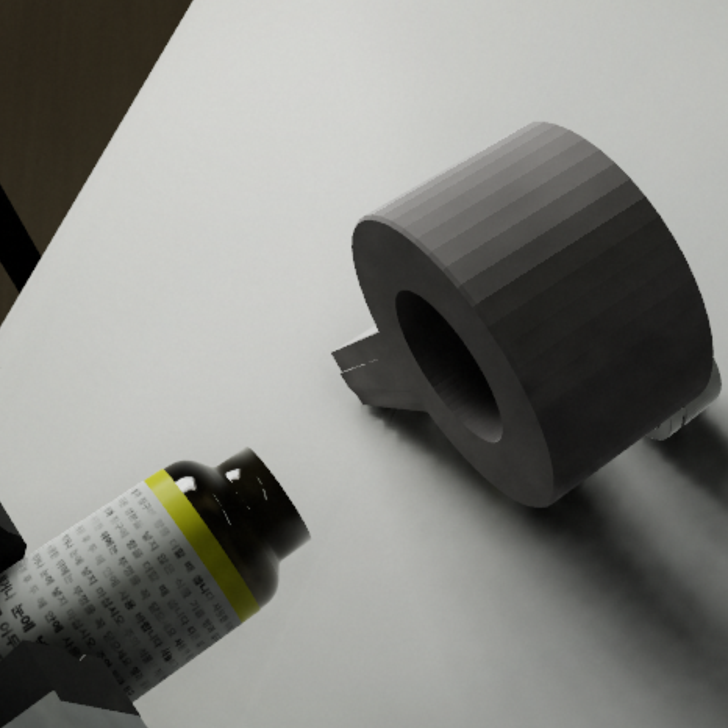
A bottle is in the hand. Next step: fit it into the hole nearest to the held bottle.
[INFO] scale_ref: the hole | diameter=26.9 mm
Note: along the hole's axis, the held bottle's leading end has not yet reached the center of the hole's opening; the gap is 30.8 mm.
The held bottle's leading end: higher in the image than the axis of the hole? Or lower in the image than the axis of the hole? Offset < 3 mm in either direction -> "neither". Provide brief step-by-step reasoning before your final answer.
Leading end at [278, 493], hole at [447, 367]
Gap along the axis ≈ 30.8 mm
Pushed straight in, it lands at [453, 377]
Its miss has a component of 12.4 px toward the bottom of the picture
Scale that way ≈ 6.64 px/mm
Offset = 12.4 / 6.64 = 1.9 mm
=> neither
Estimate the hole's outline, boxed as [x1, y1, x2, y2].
[395, 290, 502, 442]
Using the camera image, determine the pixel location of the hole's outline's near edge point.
[470, 351]
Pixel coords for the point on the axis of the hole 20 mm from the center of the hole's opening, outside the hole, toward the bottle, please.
[335, 440]
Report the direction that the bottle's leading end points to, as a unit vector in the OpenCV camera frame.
[0.76, -0.53, 0.37]
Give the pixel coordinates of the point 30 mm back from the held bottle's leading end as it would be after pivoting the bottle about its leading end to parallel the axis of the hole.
[82, 622]
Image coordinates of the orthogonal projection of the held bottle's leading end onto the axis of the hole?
[271, 482]
